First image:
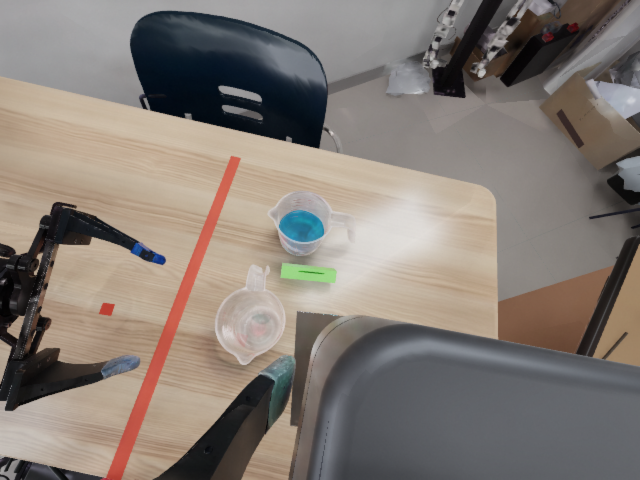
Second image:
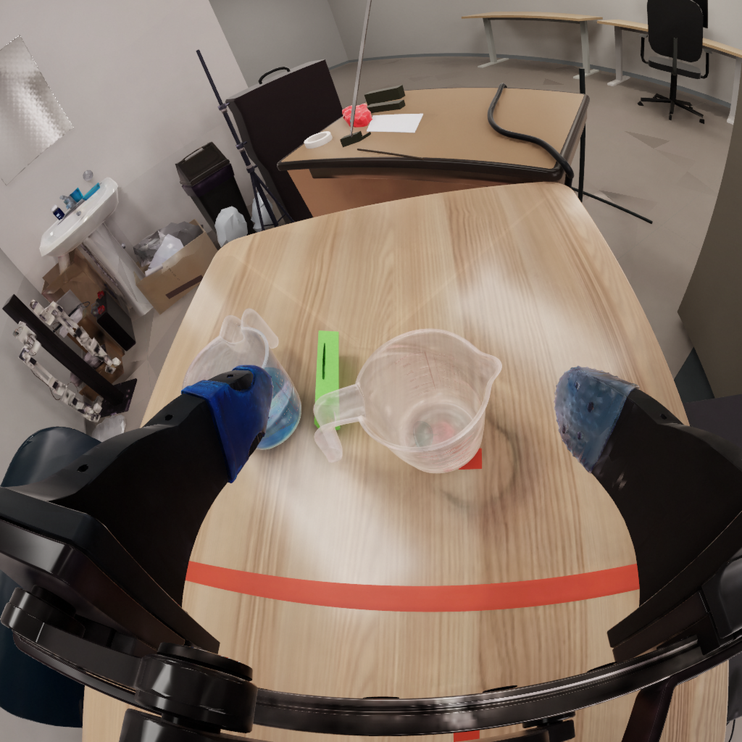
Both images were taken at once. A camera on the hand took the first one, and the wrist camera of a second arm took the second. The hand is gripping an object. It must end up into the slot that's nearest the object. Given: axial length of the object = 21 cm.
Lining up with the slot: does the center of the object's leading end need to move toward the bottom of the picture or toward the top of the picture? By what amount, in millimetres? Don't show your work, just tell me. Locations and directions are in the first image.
Up, 1.0 mm
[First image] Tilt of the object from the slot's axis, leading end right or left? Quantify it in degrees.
Right, 1°
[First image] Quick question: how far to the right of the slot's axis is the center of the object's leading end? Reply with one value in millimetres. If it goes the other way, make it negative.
-9.0
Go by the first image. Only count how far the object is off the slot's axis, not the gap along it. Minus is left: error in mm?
-9.0 mm
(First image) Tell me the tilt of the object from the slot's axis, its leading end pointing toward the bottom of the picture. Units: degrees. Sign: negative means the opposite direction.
1
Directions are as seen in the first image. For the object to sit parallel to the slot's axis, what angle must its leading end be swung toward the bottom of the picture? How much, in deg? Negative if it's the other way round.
-1
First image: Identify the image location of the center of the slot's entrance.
(312, 272)
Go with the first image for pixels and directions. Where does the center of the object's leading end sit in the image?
(320, 313)
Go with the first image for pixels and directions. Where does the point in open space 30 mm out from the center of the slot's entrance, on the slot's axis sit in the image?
(313, 275)
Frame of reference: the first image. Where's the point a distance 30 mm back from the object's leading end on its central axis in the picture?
(324, 324)
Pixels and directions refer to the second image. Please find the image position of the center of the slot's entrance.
(323, 360)
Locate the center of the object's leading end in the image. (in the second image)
(351, 127)
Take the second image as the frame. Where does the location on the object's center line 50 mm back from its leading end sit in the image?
(361, 45)
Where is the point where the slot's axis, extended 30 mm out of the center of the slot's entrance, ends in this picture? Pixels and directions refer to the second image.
(325, 337)
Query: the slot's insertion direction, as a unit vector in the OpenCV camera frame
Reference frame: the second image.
[-0.14, 0.65, 0.75]
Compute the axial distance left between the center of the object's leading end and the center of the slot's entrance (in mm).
210.6 mm
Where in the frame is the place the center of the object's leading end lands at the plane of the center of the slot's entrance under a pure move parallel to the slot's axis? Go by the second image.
(325, 367)
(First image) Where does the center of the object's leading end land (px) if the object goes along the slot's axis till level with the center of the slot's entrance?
(306, 273)
